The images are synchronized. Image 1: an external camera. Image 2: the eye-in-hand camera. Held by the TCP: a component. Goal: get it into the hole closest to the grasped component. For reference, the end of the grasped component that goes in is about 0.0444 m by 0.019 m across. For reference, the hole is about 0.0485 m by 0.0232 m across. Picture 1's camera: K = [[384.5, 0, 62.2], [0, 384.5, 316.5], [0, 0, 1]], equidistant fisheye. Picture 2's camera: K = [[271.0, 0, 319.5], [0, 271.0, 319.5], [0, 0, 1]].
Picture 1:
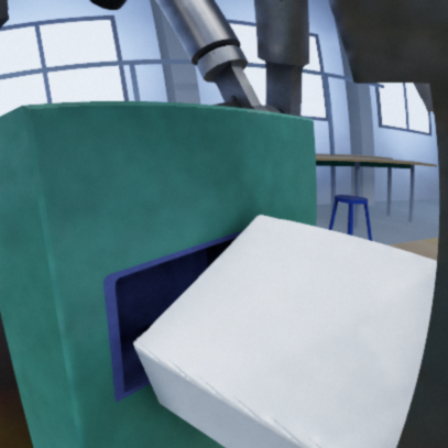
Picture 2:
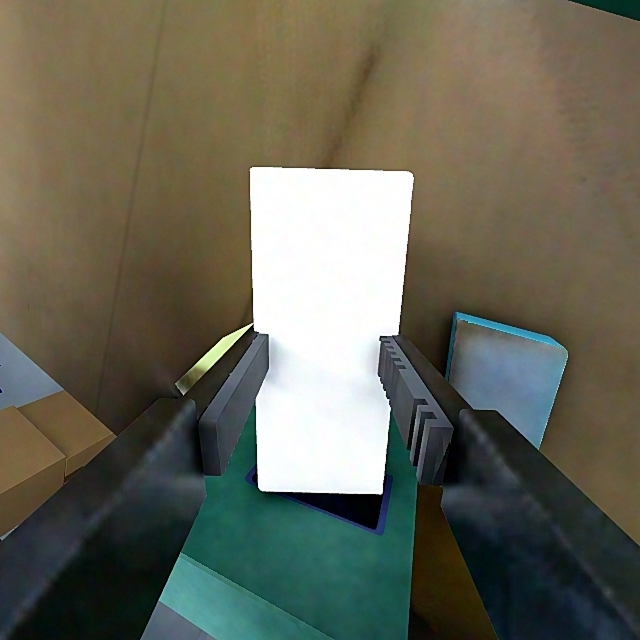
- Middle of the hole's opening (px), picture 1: (206, 300)
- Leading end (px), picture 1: (212, 301)
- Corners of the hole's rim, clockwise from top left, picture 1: (114, 279), (263, 228), (260, 313), (124, 393)
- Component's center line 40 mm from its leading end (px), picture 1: (392, 376)
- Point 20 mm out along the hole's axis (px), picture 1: (286, 327)
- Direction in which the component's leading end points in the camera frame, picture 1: [-0.55, -0.32, 0.78]
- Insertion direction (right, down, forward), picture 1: [-0.52, -0.27, 0.81]
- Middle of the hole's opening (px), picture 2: (319, 478)
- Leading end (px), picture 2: (320, 474)
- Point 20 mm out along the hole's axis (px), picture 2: (320, 434)
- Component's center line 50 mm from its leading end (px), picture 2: (323, 350)
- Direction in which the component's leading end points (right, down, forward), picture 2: [-0.02, 0.98, 0.20]
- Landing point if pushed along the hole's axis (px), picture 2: (320, 479)
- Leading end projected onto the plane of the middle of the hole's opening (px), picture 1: (204, 299)
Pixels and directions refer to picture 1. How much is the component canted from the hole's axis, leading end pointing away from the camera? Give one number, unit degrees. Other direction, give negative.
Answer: -3
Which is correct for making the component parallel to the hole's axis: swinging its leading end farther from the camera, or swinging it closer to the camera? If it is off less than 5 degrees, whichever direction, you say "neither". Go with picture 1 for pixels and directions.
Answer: neither
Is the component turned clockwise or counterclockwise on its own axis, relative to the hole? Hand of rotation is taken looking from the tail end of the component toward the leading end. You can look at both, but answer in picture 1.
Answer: Counterclockwise
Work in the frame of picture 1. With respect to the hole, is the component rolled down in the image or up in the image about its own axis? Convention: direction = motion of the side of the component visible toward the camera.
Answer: Down
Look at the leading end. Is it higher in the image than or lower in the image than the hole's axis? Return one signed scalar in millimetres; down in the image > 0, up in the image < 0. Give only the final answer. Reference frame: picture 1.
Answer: 0
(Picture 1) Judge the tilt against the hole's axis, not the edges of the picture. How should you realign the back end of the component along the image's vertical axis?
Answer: Tilt it up
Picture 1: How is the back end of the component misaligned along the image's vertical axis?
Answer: Tilted down
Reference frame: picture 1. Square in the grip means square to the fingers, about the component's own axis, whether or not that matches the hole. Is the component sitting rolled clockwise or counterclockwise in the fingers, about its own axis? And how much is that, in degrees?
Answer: Counterclockwise, 1 degree
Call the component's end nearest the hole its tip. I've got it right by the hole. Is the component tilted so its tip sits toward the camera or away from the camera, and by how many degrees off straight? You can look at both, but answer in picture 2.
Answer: Tip toward the camera, 4°
